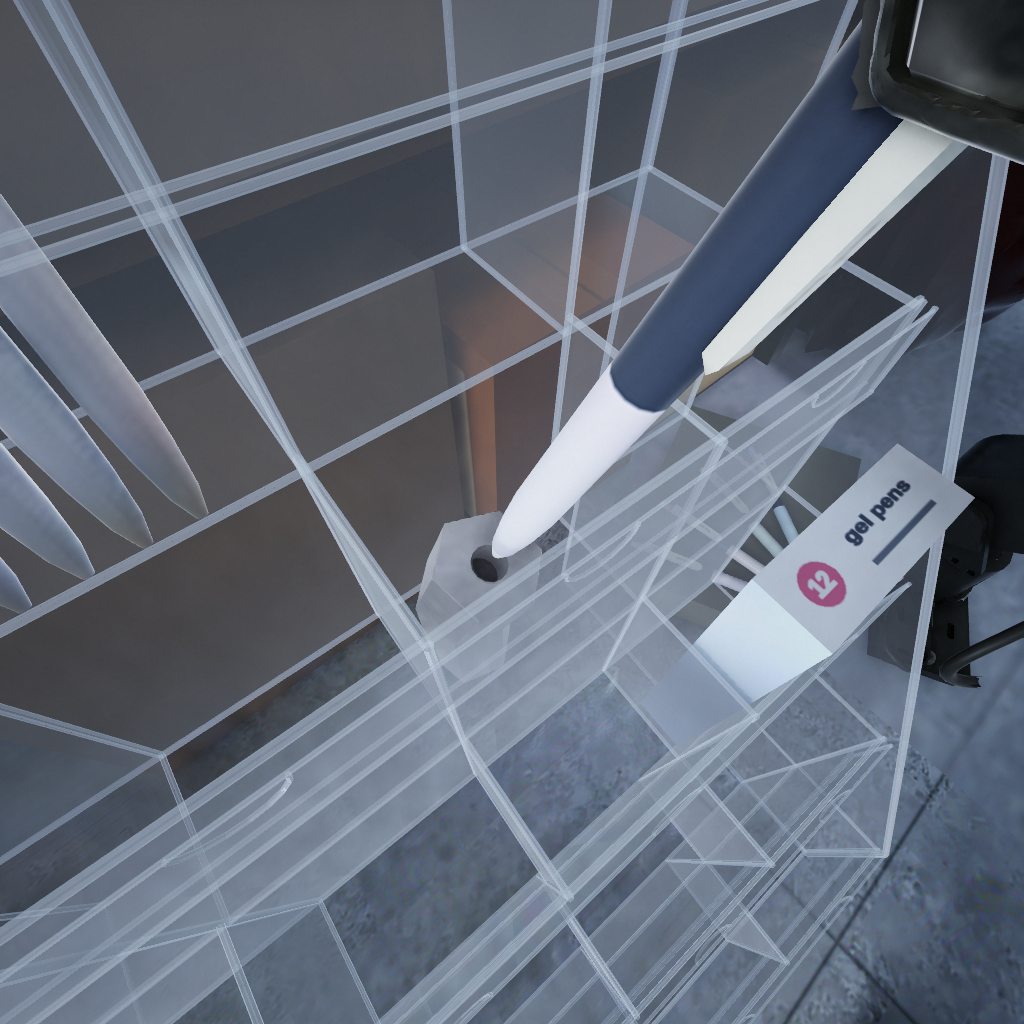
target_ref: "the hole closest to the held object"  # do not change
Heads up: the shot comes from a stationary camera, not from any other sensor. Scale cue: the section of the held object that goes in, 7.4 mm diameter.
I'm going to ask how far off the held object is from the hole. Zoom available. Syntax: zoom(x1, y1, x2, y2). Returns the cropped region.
zoom(450, 510, 550, 610)
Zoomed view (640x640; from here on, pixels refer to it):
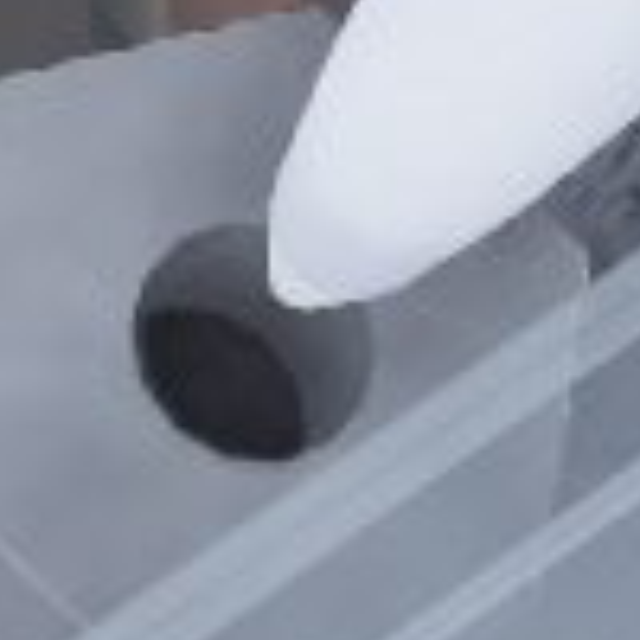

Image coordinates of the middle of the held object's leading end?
x=300, y=278

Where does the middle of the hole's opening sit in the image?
x=254, y=340

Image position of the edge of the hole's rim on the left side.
x=130, y=328

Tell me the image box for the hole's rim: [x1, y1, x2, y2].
[132, 223, 373, 461]

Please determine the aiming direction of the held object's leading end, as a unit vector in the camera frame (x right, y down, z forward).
[-0.31, 0.40, 0.86]

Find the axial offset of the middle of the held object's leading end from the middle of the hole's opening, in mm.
1.2 mm

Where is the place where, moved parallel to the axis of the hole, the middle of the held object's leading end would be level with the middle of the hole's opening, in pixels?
x=292, y=288

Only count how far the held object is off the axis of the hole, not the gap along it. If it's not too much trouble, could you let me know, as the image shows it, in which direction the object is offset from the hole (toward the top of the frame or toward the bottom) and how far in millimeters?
Toward the top of the frame, 2.4 mm

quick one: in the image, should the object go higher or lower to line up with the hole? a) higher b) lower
b

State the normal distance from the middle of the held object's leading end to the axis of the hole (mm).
2.8 mm
